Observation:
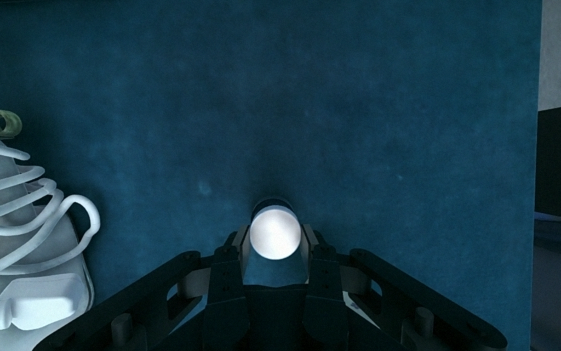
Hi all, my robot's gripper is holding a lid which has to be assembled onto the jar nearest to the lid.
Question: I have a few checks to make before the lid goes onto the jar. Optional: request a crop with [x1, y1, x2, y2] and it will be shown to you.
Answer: [210, 170, 310, 270]
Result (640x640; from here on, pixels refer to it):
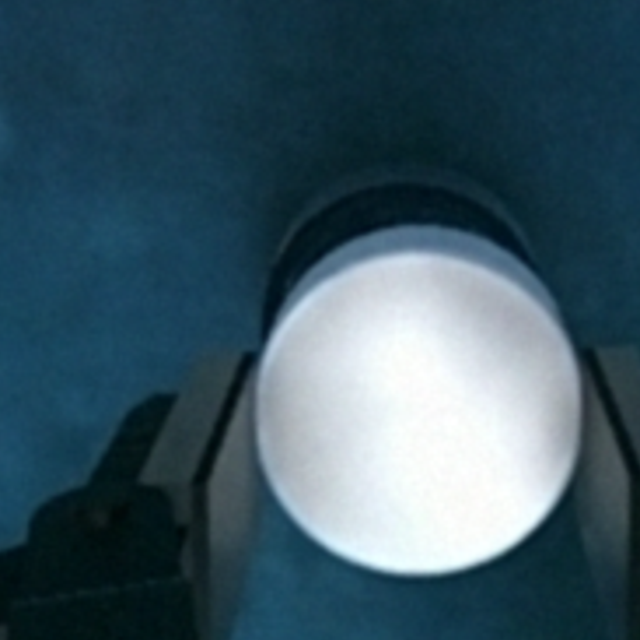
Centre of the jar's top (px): [404, 352]
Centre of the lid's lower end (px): [419, 379]
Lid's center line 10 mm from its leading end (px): [419, 408]
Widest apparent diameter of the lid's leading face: 311 px
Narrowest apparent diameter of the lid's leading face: 303 px
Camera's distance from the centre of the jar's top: 17.4 cm
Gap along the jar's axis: 8.9 mm
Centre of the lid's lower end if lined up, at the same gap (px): [404, 376]
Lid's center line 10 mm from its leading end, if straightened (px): [420, 408]
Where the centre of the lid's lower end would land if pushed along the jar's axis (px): [418, 355]

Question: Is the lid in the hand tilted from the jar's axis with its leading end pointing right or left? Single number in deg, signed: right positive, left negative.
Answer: 1

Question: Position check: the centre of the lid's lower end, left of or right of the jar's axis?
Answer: Right
